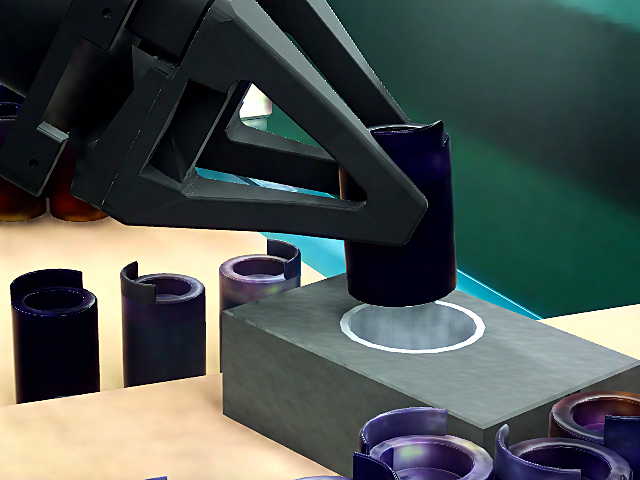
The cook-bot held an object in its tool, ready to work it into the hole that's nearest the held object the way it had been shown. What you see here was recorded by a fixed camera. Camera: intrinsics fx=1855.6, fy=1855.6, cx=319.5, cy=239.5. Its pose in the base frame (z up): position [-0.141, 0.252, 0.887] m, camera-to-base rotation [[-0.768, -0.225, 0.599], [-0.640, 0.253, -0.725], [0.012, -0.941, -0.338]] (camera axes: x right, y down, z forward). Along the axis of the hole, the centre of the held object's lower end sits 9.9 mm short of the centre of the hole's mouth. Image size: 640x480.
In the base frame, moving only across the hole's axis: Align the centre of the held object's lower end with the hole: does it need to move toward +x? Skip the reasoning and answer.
no
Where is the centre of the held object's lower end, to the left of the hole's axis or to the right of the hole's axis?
left
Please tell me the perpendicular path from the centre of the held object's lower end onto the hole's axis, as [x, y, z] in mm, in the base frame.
[-4.1, 0.4, 0.0]
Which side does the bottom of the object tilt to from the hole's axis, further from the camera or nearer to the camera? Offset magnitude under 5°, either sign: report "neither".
neither
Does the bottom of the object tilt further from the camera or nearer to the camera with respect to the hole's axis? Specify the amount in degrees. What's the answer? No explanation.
1° further
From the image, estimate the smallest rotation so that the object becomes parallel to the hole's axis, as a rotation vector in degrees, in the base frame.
[3, -3, 0]
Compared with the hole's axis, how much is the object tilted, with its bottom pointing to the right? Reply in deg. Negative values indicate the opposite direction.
+5
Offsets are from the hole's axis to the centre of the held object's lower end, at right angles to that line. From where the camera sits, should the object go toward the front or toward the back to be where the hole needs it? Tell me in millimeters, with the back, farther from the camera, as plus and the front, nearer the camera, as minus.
-2.8 mm
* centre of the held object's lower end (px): (402, 287)
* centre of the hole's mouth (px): (412, 324)
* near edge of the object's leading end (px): (401, 308)
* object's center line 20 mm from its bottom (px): (398, 219)
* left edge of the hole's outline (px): (347, 322)
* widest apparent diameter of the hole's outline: 128 px
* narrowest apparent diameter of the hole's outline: 49 px
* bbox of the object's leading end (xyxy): [347, 267, 457, 308]
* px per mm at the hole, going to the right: 3.6
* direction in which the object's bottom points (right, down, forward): [0.07, 0.94, 0.35]
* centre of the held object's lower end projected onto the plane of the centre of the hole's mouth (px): (401, 320)
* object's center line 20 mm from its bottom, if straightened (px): (404, 219)
